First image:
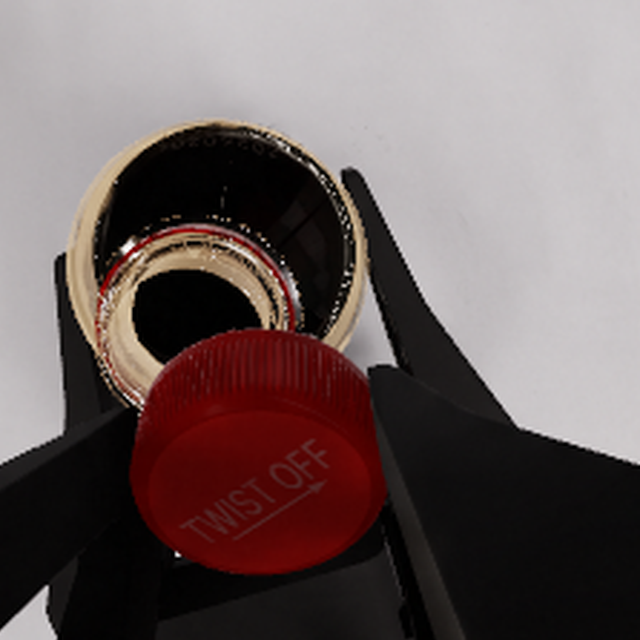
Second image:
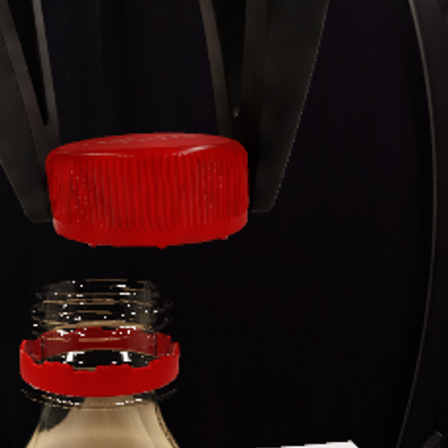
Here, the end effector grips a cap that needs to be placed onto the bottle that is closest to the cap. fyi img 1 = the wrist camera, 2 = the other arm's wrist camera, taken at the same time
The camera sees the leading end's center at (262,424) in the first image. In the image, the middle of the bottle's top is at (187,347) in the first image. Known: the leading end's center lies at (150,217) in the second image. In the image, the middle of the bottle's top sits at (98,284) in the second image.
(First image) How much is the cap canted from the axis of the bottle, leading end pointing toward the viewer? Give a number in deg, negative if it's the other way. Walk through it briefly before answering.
If it were straight, the cap would be seen about 22° from end-on
It's seen about 41° from end-on
Its back end leans 41 - 22 = 19° away from the viewer, so its leading end points toward the viewer
Answer: 19
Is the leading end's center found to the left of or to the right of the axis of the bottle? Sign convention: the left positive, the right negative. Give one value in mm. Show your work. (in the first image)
Leading end at (262,424), bottle at (187,347)
Gap along the axis ≈ 11.8 mm
Pushed straight on, it lands at (264,392)
Its miss has a component of 85.3 px to the right
Scale that way ≈ 7.24 px/mm
Offset = 85.3 / 7.24 = 11.8 mm
Answer: -11.8
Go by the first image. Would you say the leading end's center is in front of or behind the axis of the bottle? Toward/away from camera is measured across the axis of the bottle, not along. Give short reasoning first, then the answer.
The first image: leading end at (262,424), bottle at (187,347)
The second image: leading end at (150,217), bottle at (98,284)
Let g be the gap along the axis, d the offset away from the first image's camera, and s the offset to the right in the first image
s ≈ 11.8 mm
In the first image it looks 5.5 mm out along the axis: 0.3 g + 0.94 d - 0.17 s = 5.5
In the second image it looks 10.7 mm out along the axis: 0.99 g - 0.1 d - 0.06 s = 10.7
Solving: g = 11.9 mm, d = 4.2 mm
Answer: behind
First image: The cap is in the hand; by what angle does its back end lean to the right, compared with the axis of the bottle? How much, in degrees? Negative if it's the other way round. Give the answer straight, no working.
4
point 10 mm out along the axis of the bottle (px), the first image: (178,369)
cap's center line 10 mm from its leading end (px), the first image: (261,481)
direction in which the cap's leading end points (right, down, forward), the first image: [-0.05, -0.55, 0.83]
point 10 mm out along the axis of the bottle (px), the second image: (96,230)
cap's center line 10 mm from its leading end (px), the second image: (145,155)
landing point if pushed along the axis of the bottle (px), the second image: (150,291)
